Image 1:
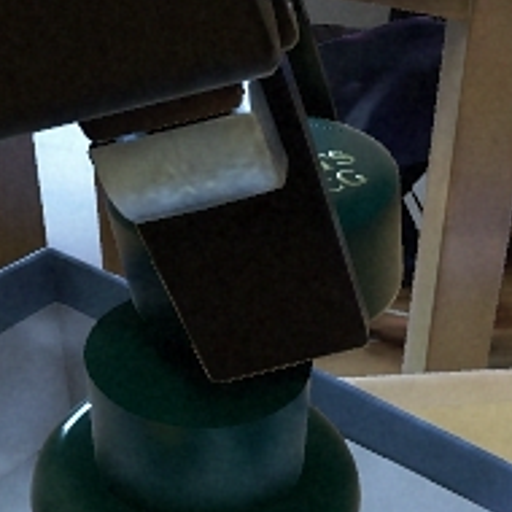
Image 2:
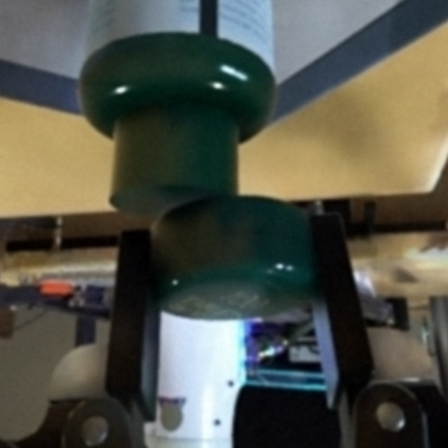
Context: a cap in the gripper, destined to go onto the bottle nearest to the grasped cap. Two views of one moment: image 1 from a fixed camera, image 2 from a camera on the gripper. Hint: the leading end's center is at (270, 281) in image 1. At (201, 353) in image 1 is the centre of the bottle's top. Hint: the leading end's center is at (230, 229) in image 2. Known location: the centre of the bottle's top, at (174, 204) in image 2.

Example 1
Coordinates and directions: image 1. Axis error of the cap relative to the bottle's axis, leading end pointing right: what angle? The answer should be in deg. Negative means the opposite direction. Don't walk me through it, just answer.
10.0
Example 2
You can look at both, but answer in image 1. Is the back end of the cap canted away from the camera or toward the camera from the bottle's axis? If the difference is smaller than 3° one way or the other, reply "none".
Away
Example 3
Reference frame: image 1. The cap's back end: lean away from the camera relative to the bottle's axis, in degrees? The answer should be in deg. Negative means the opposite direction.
4.4
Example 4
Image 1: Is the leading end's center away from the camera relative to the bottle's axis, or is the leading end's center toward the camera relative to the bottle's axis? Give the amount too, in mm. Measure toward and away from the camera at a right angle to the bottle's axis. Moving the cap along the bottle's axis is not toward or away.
12.9 mm away
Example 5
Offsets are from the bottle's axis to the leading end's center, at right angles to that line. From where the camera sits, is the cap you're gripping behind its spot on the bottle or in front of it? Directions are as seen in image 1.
Behind
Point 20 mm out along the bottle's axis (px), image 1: (200, 229)
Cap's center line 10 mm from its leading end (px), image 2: (233, 268)
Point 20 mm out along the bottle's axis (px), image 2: (171, 291)
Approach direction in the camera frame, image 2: [0.01, -0.92, 0.39]
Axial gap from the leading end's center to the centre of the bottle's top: 4.0 mm
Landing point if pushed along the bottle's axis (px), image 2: (229, 213)
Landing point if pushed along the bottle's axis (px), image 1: (269, 303)
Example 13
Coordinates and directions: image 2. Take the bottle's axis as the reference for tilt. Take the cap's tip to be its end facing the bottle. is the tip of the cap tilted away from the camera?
yes
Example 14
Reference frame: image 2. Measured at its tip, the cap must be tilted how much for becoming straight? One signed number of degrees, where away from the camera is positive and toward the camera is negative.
-10.4°
